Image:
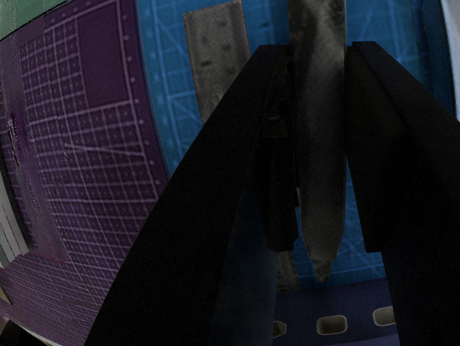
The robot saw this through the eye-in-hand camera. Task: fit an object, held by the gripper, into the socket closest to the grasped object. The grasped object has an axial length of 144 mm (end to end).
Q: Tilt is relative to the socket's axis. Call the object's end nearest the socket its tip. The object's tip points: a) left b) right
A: a

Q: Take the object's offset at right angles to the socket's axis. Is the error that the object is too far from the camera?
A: No

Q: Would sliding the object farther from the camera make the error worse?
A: No

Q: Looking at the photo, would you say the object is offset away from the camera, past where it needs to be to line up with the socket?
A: No

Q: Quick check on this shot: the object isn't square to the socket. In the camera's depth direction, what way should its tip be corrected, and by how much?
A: Toward the camera, 9°

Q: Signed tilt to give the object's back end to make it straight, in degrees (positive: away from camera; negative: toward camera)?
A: +9°

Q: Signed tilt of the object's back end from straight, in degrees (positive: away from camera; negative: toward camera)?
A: -9°
